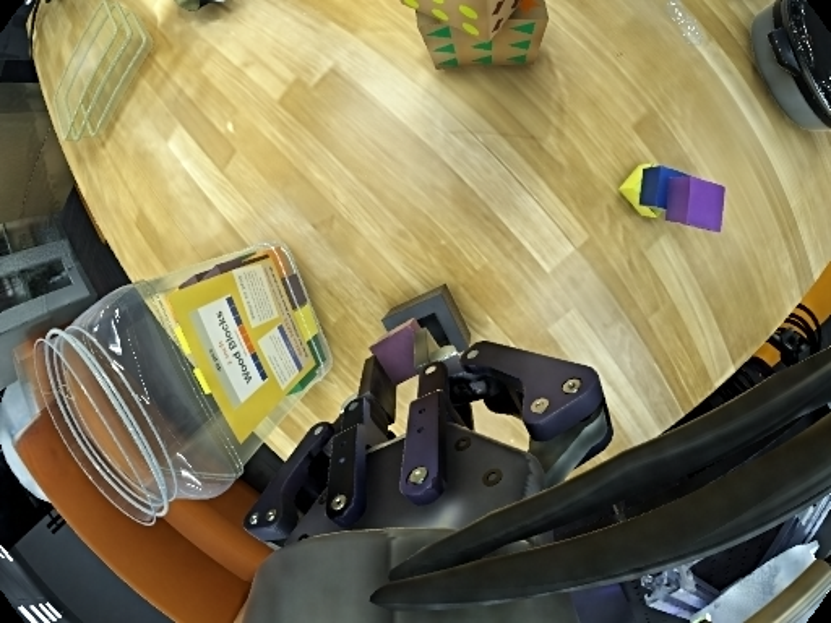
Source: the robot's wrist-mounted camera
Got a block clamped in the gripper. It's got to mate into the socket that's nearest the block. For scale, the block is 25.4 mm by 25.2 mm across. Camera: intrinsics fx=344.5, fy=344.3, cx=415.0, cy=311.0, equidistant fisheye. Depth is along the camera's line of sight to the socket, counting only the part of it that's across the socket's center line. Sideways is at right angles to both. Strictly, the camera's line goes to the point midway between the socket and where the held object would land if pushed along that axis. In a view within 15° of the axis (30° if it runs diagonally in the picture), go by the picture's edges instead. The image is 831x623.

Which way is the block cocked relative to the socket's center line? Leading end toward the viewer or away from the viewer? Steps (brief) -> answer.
Leading end at (407, 345)
20 mm back along its center line: (402, 354)
If it were straight, that would be at (398, 360)
The difference has a component of 6.7 px toward the viewer
At about 1.61 px/mm, that's 6.7 / 1.61 = 4.2 mm
Its back end leans asin(4.2 / 20) = 12° that way, so its leading end points away from the viewer
Answer: Away
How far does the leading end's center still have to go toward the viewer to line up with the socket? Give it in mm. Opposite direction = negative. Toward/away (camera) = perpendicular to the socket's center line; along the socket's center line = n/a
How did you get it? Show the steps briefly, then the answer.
Leading end at (407, 345), socket at (426, 336)
Gap along the axis ≈ 32.7 mm
Pushed straight in, it lands at (417, 326)
Its miss has a component of 5.1 px toward the viewer
Scale that way ≈ 1.34 px/mm
Offset = 5.1 / 1.34 = 3.8 mm
Answer: -3.8
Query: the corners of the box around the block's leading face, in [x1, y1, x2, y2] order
[378, 317, 436, 373]
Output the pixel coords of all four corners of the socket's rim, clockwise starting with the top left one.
(400, 327), (434, 312), (451, 345), (418, 358)
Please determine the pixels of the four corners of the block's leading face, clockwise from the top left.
(378, 337), (414, 317), (436, 353), (399, 373)
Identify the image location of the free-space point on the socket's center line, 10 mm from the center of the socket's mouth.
(423, 341)
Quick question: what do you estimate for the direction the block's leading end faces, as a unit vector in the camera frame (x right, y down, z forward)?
[0.10, -0.14, 0.99]
